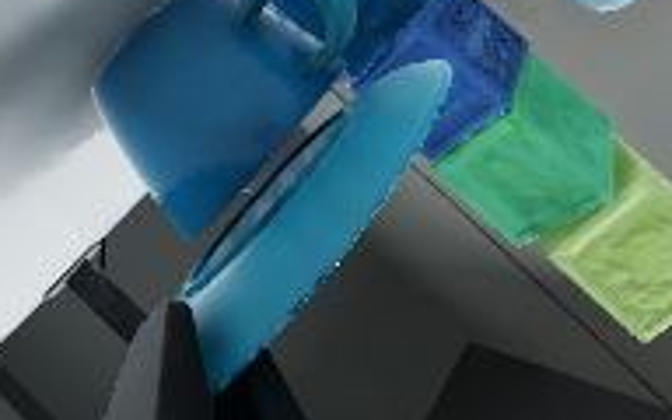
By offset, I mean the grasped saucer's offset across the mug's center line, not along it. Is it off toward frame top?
No
